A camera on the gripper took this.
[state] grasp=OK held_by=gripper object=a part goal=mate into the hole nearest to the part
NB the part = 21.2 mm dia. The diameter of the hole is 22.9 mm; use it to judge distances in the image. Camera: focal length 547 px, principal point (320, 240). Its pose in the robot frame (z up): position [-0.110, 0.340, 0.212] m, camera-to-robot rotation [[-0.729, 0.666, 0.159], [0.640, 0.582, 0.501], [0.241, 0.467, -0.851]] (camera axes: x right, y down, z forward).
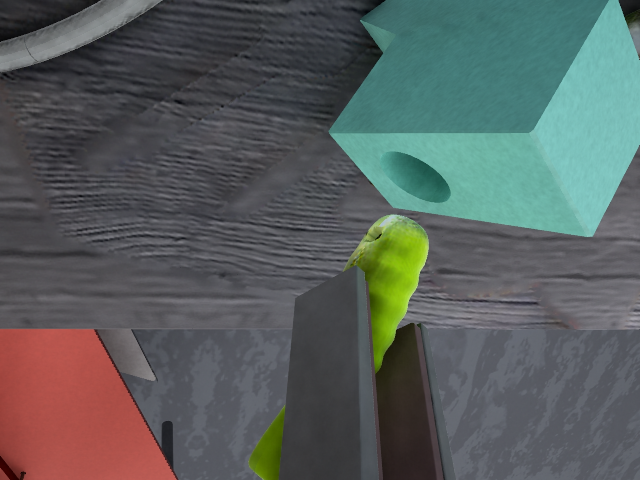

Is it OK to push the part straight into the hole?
No. Tilt the part's rear end 5° left, pivoting on its leading end. Shift the part 5.3 mm left and 2.9 mm towards the camera. Then push it straight in.

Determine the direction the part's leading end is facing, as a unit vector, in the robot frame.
[-0.87, -0.08, -0.50]

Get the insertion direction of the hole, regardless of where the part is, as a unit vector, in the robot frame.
[-0.89, 0.00, -0.46]
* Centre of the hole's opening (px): (414, 177)
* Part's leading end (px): (407, 223)
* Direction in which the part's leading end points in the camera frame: [0.46, -0.85, 0.25]
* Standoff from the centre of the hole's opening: 11.6 mm
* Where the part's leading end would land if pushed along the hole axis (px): (427, 191)
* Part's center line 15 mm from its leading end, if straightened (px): (381, 265)
